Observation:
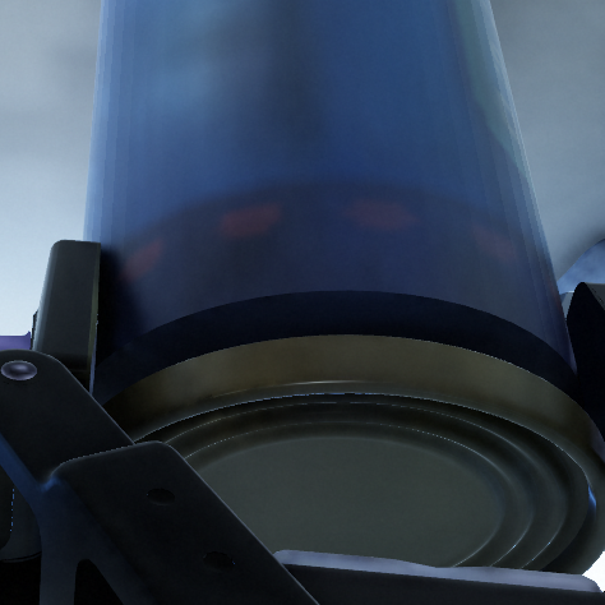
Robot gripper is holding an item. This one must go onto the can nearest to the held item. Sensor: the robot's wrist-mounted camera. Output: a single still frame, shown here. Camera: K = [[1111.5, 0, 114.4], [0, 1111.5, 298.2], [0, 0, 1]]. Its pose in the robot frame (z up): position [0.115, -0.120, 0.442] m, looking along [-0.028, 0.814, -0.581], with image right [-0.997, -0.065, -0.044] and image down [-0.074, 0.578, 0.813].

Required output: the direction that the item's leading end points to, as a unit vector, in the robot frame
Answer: [-0.02, 0.07, -1.00]
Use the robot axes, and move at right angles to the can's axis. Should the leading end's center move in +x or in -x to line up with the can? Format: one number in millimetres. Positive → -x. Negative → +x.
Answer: -0.5
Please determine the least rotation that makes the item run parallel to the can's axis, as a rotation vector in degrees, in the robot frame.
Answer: [-4, -1, 0]
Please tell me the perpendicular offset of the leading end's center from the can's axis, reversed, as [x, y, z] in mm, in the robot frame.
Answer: [0.5, -0.2, 0.0]
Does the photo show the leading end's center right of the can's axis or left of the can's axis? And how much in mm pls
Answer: Right, 0.4 mm
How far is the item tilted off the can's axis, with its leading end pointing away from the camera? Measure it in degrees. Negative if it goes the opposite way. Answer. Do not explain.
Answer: 4
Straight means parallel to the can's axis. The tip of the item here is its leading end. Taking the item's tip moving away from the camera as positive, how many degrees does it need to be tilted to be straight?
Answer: -4°
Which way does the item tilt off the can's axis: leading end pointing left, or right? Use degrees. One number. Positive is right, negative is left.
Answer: 0
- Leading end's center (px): (324, 496)
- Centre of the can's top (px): (317, 441)
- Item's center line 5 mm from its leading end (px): (326, 528)
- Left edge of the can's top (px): (72, 452)
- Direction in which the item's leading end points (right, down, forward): [0.06, -0.77, 0.64]
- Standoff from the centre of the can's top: 8.6 mm
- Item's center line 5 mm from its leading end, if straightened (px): (327, 530)
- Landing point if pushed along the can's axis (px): (320, 442)
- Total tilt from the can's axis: 4°
